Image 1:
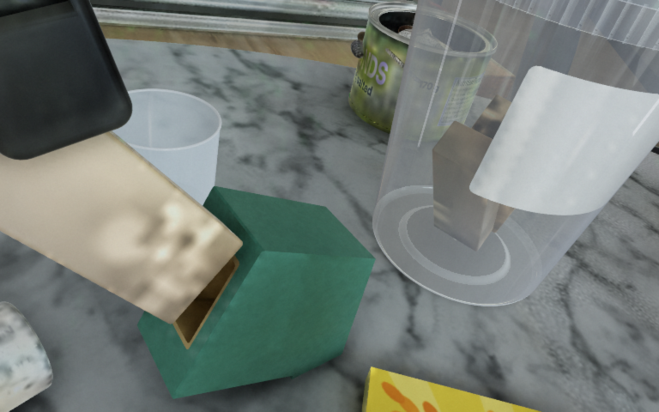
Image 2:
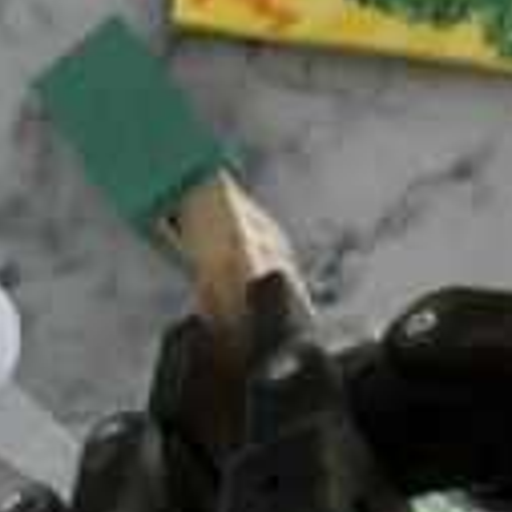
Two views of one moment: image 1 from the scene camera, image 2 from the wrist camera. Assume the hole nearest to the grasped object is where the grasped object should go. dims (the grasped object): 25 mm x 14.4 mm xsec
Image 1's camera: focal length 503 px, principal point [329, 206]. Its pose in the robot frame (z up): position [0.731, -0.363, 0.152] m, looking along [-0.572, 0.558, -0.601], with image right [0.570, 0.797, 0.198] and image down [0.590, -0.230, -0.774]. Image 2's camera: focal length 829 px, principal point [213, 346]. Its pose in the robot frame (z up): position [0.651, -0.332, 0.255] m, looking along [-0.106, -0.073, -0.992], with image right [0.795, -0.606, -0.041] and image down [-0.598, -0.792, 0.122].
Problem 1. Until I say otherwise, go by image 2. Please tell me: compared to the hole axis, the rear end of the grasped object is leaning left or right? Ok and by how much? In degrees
left, 13 degrees
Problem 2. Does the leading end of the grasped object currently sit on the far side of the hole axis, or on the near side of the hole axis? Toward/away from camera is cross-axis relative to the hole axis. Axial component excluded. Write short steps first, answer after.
Image 2: leading end at [228, 216], hole at [204, 222]
Image 1: leading end at [197, 270], hole at [197, 283]
Let g be the gap along the axis, d the offset away from image 2's camera, and s the offset to the right in image 2
s ≈ 5.4 mm
In image 2 it looks 2.3 mm out along the axis: 0.88 g + 0.47 d - 0.01 s = 2.3
In image 1 it looks -3.3 mm across the axis (down is positive): 0.73 d + 0.68 s = -3.3
Solving: g = 7.8 mm, d = -9.6 mm
So: near side
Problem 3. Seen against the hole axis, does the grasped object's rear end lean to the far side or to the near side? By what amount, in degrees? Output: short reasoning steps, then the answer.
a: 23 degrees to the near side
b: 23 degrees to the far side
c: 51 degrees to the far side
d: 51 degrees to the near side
If it were straight, the grasped object would be seen about 63° from end-on
It's seen about 40° from end-on
Its rear end leans 63 - 40 = 23° to the near side, so its leading end points to the far side
So: a
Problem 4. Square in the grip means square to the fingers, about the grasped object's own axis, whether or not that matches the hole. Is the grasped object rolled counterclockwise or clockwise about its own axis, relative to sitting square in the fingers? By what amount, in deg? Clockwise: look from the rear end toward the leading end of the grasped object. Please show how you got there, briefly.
Across its leading end, its midline runs from [204, 234] to [253, 198]
Square in the fingers, that would run from [202, 231] to [255, 200]
So it's rolled about 8° counterclockwise
So: counterclockwise, 8 degrees
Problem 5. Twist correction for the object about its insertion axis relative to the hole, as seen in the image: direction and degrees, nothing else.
clockwise 11°
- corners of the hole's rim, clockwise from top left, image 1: [206, 223], [236, 265], [188, 344], [163, 300]
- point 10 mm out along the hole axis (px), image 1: [164, 283]
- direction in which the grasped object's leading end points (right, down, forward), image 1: [0.49, 0.55, 0.68]
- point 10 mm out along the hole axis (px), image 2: [226, 251]
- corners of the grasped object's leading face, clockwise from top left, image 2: [170, 204], [220, 165], [283, 227], [236, 261]
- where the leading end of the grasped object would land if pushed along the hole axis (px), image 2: [211, 193]
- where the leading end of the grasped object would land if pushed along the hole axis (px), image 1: [222, 271]
